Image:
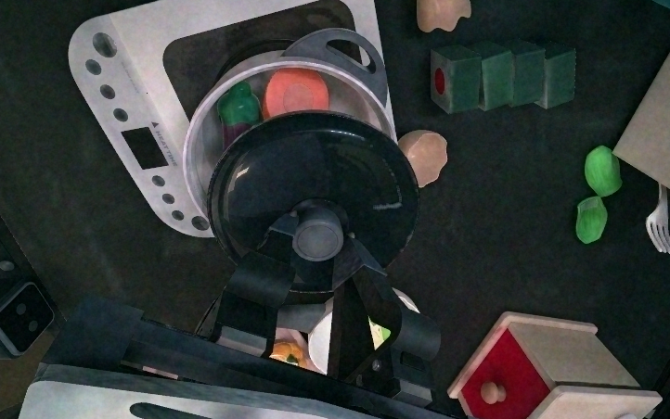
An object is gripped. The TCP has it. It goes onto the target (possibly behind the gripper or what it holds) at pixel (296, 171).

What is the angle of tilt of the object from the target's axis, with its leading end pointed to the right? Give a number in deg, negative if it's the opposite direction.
6.8
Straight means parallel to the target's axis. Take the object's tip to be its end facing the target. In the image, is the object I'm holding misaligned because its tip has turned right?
Yes
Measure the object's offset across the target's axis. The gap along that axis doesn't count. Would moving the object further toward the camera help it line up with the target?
Yes
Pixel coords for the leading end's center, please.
[316, 209]
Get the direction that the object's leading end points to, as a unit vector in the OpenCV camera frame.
[-0.09, -0.56, 0.83]
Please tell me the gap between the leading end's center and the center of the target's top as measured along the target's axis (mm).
9.6
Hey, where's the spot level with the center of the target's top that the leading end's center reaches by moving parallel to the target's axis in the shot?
[313, 200]
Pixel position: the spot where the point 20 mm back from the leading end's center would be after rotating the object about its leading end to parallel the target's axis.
[321, 229]
